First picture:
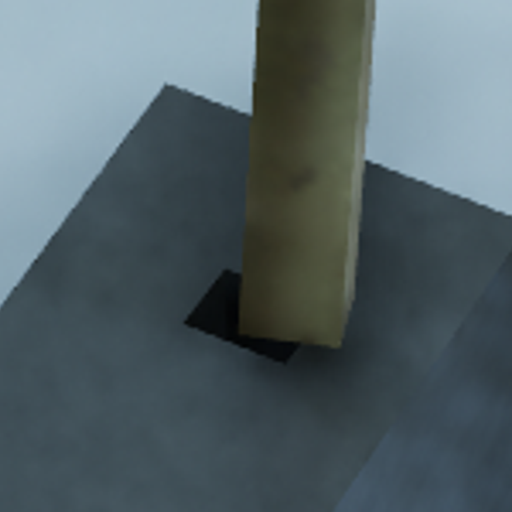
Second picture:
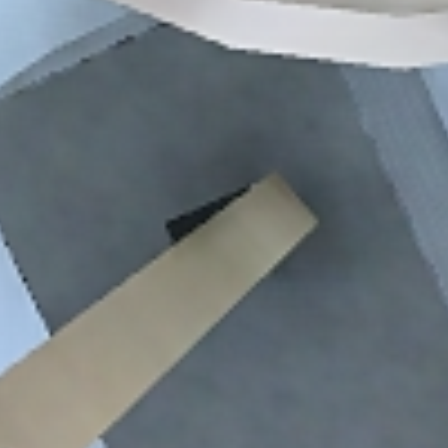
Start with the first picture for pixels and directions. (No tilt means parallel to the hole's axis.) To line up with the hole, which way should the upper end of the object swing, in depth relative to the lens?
Toward the lens
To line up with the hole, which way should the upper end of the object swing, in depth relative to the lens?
Toward the lens
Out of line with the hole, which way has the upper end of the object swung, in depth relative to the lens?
Away from the lens
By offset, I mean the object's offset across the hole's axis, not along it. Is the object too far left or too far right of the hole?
right
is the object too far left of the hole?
no
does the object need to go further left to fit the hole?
yes
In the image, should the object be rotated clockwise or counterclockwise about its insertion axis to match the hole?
clockwise
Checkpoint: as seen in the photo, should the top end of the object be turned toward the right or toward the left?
left
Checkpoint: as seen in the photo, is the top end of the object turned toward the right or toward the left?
right
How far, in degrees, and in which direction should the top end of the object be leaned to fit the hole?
3° to the left
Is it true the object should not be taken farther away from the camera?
No
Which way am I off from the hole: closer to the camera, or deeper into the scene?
Closer to the camera.
